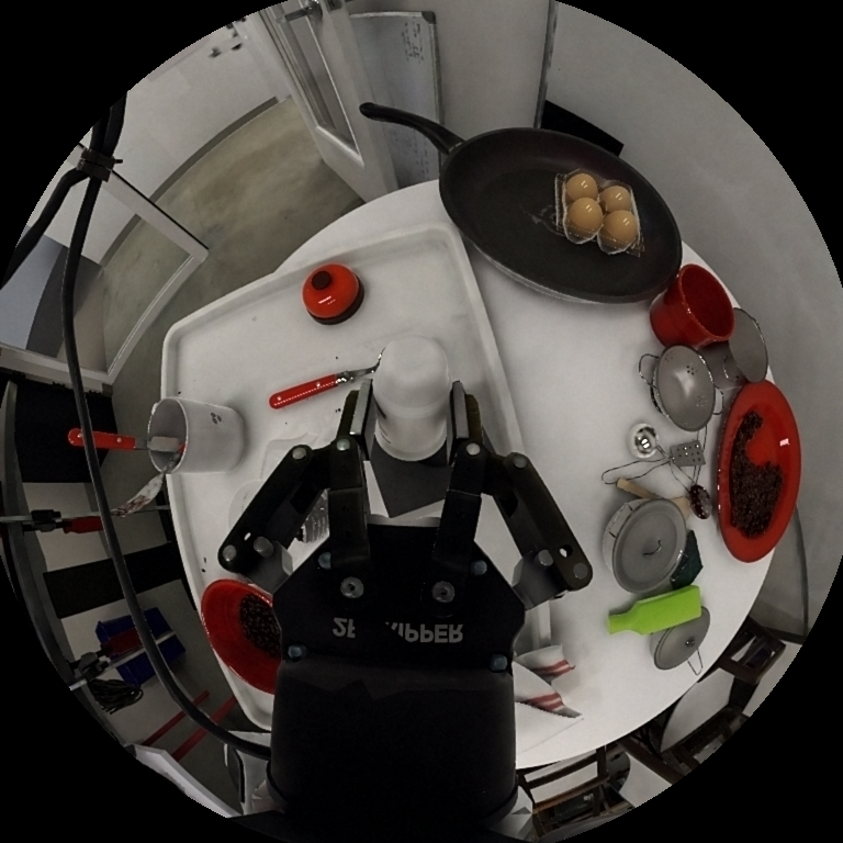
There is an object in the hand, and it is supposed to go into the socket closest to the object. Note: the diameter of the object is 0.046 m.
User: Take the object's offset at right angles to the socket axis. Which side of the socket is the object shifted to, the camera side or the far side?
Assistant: The camera side, 7 mm.
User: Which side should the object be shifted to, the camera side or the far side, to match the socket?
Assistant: The far side, 7 mm.
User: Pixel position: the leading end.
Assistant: [411, 426]
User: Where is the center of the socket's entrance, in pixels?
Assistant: [436, 436]
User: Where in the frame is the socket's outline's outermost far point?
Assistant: [439, 408]
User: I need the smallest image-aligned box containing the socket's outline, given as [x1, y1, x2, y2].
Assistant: [404, 408, 468, 467]
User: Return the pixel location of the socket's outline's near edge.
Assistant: [433, 467]
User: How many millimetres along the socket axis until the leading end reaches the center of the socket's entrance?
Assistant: 27 mm
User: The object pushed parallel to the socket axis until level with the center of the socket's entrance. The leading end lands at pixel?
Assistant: [410, 442]
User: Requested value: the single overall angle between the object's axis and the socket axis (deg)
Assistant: 1
